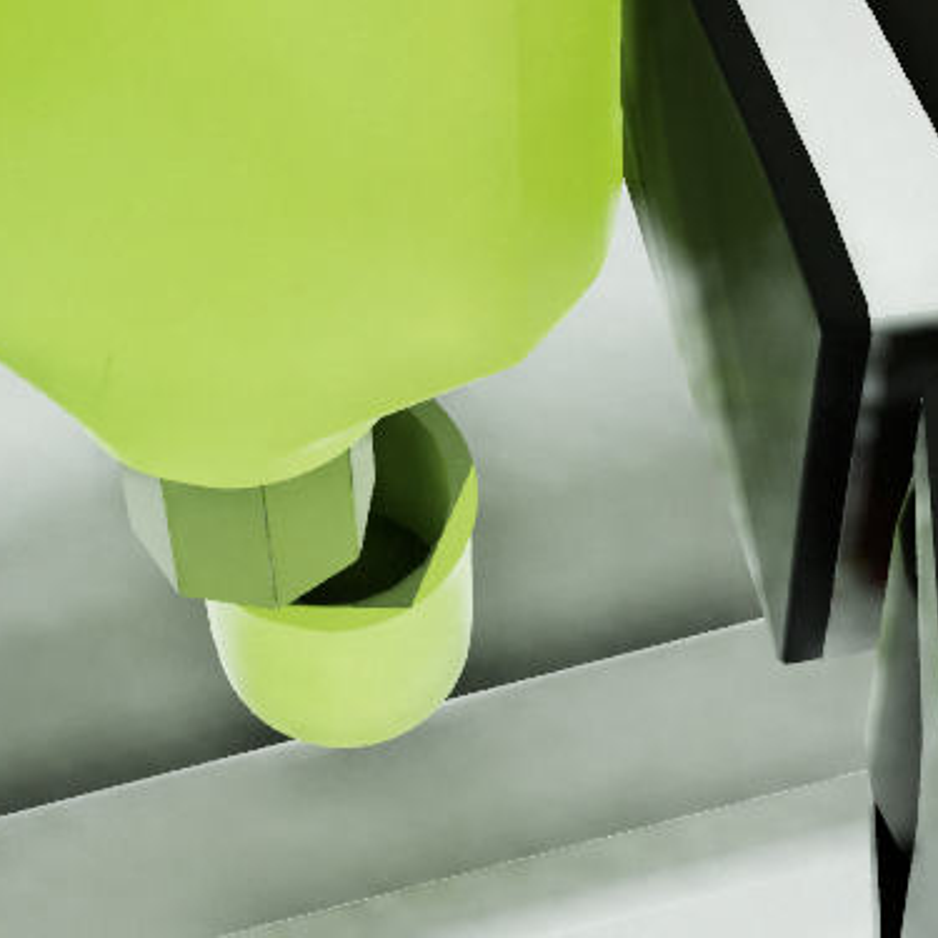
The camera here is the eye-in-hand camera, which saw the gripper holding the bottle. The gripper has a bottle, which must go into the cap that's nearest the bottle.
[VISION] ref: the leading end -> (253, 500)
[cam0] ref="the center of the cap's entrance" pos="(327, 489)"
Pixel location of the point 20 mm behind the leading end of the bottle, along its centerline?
(223, 265)

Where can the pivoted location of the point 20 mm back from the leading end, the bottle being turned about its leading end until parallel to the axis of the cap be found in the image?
(220, 289)

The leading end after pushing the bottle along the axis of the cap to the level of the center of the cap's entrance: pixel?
(271, 621)

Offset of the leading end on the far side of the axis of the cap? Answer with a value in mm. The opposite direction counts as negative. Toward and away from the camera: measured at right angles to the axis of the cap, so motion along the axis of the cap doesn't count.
-8.5

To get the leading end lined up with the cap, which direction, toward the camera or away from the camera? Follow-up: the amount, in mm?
8.5 mm away

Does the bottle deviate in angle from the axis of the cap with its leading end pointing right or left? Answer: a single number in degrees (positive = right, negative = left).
-1

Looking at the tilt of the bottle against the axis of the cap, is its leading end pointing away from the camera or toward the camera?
Toward

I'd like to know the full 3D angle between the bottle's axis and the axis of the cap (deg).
5
